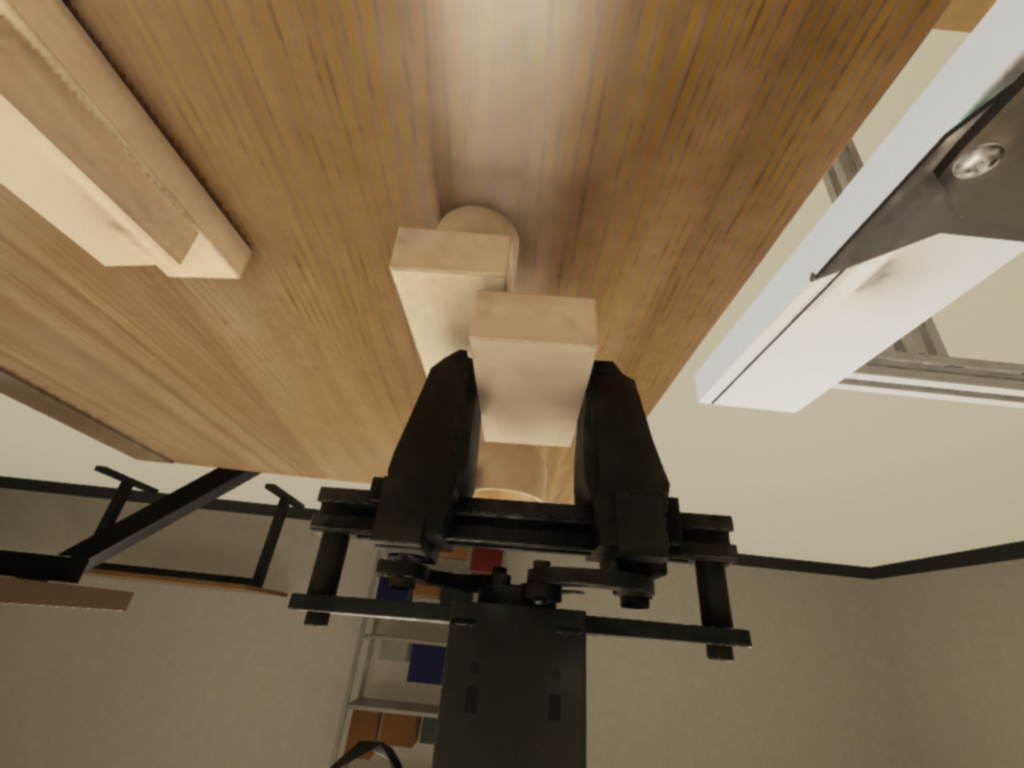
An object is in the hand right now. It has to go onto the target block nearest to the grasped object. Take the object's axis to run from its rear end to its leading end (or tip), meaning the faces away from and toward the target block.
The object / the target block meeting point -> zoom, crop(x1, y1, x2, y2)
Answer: crop(220, 80, 780, 640)
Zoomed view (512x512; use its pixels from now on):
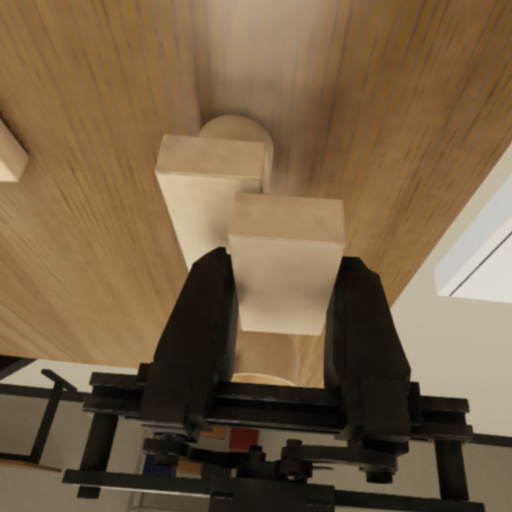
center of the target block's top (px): (220, 238)
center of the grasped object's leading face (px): (285, 257)
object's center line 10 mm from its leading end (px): (283, 283)
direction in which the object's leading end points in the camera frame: [0.08, -0.86, 0.50]
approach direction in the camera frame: [0.09, -0.87, 0.48]
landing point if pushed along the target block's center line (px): (286, 246)
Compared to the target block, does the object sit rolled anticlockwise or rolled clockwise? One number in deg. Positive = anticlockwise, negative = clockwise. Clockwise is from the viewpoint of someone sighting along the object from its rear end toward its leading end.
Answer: -1
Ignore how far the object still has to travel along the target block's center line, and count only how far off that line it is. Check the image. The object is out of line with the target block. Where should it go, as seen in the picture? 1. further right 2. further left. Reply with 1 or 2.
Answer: 2
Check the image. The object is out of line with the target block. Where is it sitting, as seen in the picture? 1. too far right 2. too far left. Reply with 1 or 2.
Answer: 1
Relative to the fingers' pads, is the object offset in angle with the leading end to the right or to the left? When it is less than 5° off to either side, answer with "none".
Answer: none
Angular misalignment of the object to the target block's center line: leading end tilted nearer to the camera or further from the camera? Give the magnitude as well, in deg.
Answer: further, 1°
